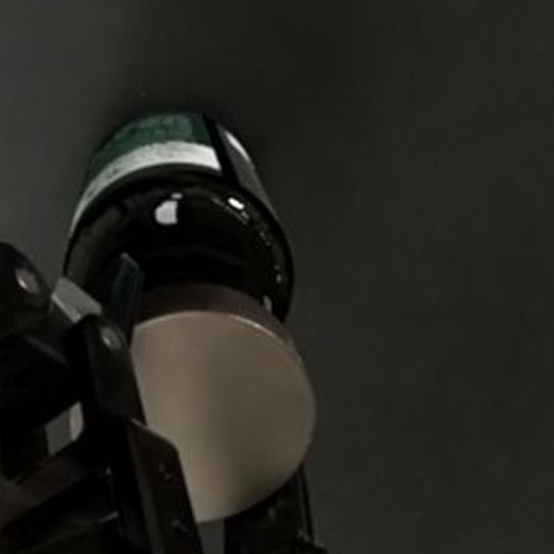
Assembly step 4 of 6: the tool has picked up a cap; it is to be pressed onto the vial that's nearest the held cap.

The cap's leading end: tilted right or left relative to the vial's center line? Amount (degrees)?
Left, 1 deg
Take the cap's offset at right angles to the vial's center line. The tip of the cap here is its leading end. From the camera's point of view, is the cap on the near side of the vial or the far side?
The far side.
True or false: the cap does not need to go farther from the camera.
True
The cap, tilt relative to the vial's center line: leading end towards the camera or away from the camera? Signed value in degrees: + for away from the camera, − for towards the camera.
5
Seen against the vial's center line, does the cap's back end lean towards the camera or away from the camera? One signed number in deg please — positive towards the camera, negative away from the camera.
5
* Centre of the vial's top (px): [184, 337]
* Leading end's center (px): [188, 387]
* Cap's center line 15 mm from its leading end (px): [192, 420]
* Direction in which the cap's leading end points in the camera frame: [0.03, -0.45, 0.89]
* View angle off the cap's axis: 29 deg
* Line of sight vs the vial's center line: 30 deg
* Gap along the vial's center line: 5.3 mm
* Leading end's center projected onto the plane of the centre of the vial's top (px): [187, 375]
